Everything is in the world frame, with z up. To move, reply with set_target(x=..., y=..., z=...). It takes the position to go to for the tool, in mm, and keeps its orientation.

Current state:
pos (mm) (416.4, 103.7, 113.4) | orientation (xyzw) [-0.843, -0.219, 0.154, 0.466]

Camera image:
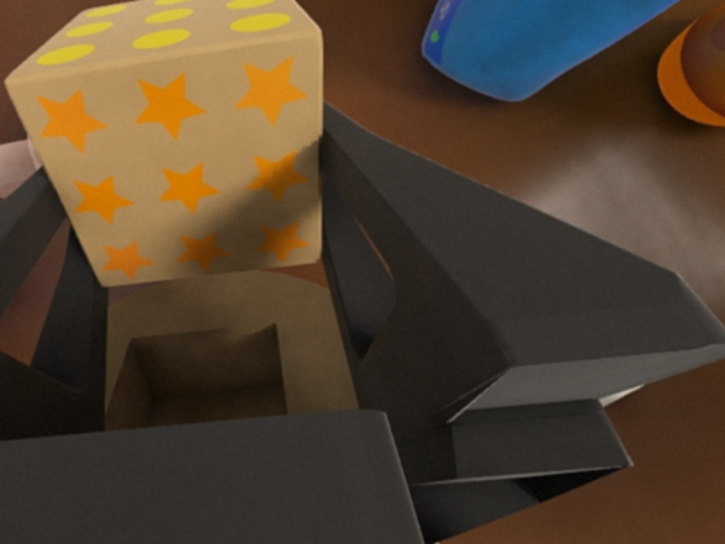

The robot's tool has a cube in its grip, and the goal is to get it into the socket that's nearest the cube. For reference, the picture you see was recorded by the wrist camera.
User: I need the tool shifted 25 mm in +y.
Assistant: set_target(x=416.4, y=128.7, z=113.4)
